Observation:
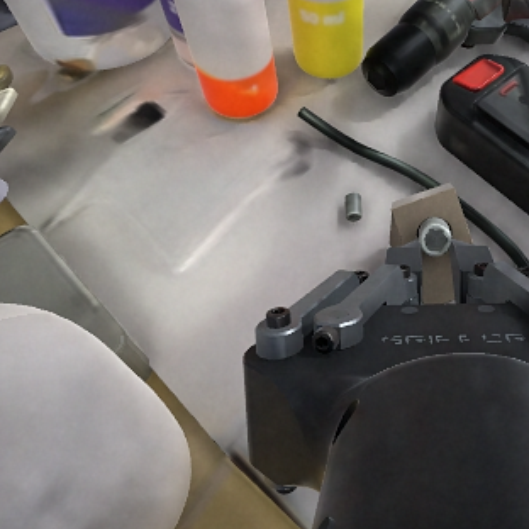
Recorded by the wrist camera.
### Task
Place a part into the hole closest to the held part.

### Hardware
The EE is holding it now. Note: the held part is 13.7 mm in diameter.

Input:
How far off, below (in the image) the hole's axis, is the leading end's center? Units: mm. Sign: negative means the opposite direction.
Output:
-1.5
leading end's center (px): [434, 232]
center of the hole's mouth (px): [434, 235]
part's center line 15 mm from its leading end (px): [435, 239]
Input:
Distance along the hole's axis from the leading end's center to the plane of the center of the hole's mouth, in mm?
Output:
Can't tell exactly when looking along the axis: probably 0 to 9 mm. A look from the side would help.
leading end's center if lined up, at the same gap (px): [434, 235]
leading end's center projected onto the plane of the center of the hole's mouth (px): [434, 231]
